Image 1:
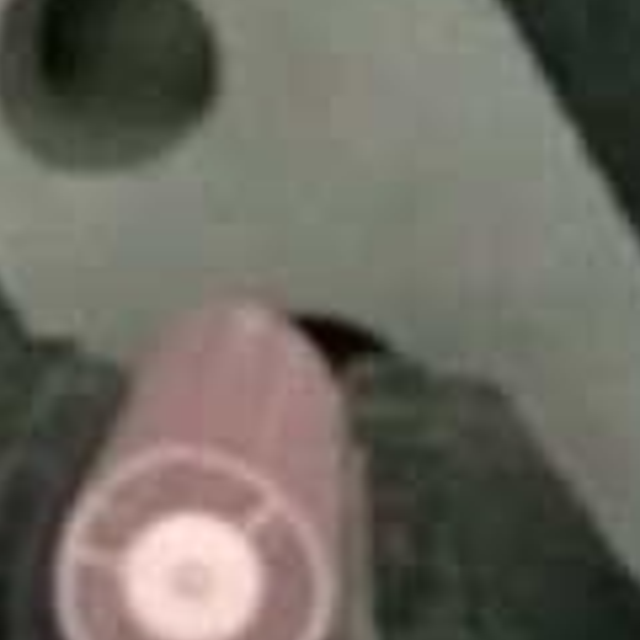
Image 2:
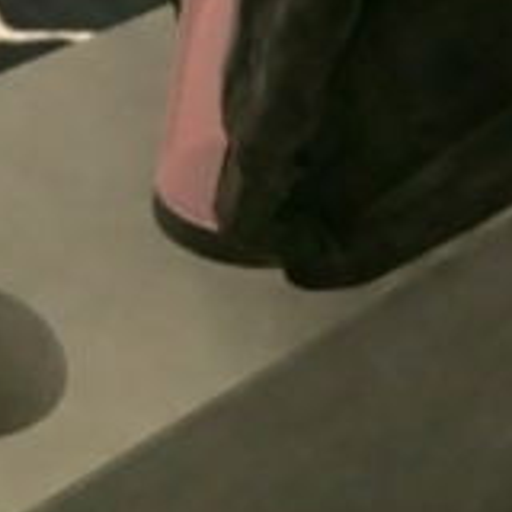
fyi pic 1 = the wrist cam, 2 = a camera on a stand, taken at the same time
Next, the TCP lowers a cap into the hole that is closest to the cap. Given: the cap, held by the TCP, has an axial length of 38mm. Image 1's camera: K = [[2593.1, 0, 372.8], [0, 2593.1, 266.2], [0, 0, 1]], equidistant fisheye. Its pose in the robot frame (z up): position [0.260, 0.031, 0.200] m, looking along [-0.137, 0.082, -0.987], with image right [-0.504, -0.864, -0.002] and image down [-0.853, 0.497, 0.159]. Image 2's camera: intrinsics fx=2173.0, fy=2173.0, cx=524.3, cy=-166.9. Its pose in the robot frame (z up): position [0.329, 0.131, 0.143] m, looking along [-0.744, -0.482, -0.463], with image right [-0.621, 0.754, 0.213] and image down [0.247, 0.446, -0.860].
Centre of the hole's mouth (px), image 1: (320, 428)
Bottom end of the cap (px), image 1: (235, 402)
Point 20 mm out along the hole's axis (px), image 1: (312, 509)
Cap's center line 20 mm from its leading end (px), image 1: (215, 484)
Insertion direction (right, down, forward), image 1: [0.00, -0.16, 0.99]
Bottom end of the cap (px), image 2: (241, 182)
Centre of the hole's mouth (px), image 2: (251, 205)
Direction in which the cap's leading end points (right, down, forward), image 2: [-0.21, 0.86, 0.46]
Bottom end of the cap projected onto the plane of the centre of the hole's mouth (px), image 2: (227, 253)
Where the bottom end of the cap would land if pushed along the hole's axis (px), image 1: (241, 381)
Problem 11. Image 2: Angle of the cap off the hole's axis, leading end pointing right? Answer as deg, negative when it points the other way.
0
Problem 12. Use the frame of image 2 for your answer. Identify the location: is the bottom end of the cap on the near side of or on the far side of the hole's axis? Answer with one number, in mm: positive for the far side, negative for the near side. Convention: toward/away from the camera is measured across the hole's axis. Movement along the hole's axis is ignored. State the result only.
-5.6
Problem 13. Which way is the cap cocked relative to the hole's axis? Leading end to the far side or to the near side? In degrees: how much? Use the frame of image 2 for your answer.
0°
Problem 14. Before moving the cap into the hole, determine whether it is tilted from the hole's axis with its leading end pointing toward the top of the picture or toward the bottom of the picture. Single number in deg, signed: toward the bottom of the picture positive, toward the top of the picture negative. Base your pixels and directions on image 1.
0
